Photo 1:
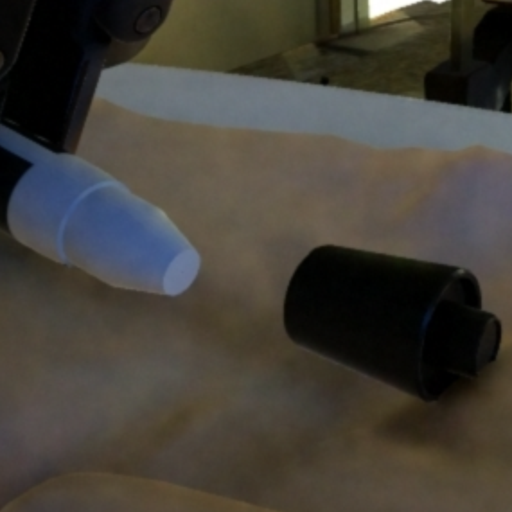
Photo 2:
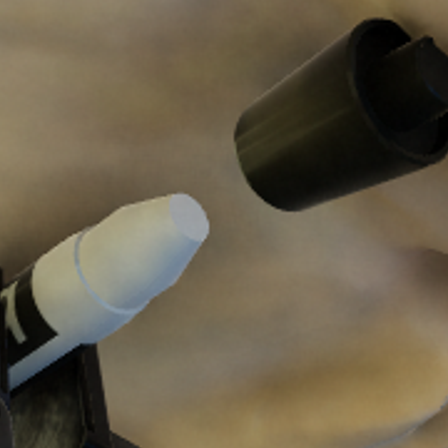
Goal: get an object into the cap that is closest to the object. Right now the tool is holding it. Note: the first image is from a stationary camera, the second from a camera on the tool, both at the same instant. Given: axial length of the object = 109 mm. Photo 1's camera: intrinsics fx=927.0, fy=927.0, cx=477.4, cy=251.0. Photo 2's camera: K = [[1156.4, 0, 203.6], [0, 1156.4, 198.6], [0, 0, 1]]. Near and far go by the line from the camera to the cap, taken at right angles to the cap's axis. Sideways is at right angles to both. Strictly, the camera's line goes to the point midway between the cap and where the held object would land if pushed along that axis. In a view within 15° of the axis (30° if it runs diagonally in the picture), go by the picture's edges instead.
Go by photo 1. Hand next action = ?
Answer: Swing the object's back end 10° down in the image and 6° farther from the camera, pivoting on its leading end. Move the object 2.5 mm up in the image and 1.7 mm farther from the camera. Then slide it straight in.
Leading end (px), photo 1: (182, 272)
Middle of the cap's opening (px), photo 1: (315, 295)
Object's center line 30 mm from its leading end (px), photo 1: (45, 196)
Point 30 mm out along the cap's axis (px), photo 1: (161, 249)
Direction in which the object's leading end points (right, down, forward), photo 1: [0.86, 0.41, -0.31]
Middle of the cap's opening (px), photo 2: (277, 157)
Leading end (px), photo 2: (189, 216)
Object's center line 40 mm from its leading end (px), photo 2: (32, 325)
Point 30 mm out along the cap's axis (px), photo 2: (146, 227)
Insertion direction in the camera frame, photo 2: [0.62, -0.33, -0.71]
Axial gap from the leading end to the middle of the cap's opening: 23.2 mm
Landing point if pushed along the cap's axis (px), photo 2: (294, 161)
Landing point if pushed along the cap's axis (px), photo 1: (304, 310)
